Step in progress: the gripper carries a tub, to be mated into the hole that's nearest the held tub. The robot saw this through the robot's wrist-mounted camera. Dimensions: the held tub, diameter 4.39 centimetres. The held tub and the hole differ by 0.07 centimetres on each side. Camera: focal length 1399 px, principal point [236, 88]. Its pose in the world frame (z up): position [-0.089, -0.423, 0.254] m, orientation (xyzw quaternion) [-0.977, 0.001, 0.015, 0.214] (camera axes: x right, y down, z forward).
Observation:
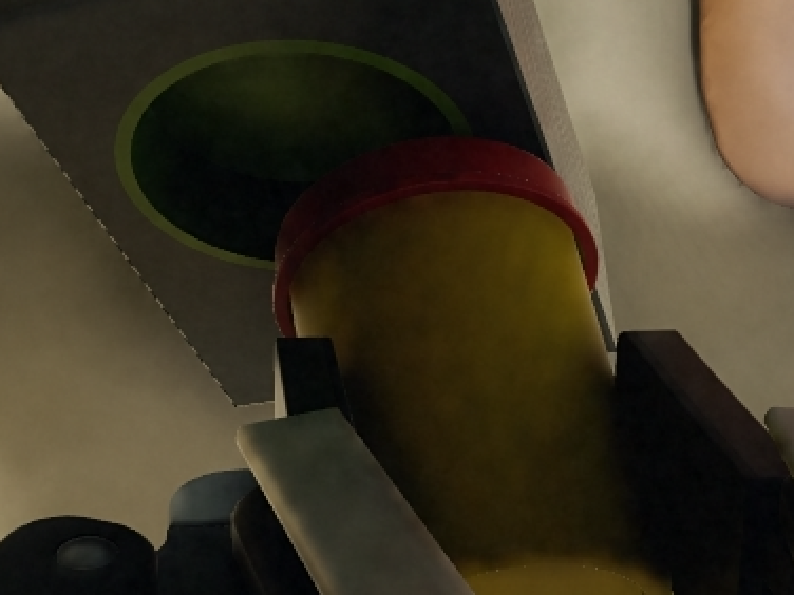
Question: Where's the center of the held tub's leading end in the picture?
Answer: [423, 238]
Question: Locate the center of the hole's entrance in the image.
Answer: [294, 166]
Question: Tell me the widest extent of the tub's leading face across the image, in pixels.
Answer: 303 px
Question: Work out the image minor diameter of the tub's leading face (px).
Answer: 192 px
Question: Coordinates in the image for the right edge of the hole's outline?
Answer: [460, 167]
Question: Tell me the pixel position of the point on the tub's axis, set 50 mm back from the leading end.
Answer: [500, 574]
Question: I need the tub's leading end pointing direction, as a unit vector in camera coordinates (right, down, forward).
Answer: [-0.08, -0.68, 0.73]
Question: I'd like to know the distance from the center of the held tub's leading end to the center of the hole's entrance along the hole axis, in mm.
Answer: 4.9 mm
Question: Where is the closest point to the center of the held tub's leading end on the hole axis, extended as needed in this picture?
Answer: [293, 194]
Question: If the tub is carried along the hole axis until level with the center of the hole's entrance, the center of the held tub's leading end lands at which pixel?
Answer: [422, 210]
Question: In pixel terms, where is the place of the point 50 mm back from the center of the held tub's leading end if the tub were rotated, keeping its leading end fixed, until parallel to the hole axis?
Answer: [437, 589]
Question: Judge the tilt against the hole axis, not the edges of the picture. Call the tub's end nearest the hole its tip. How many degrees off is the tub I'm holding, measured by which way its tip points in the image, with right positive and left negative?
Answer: -8°
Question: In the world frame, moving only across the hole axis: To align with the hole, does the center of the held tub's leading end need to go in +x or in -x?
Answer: -x
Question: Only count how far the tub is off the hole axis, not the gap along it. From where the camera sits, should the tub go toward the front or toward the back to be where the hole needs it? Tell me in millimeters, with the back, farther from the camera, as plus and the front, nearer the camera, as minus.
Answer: -9.7 mm
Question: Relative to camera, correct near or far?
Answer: Near
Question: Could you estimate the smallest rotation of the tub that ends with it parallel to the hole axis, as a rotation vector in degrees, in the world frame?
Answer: [4, -3, -7]
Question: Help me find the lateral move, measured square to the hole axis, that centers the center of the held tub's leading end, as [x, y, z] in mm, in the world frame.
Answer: [-18.2, 3.6, 8.3]
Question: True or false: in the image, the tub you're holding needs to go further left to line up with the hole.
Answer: True
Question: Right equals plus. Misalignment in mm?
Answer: 17.9 mm
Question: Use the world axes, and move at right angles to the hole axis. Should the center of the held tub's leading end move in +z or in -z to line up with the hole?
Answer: +z
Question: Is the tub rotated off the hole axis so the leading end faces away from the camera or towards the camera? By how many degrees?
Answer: away, 4°
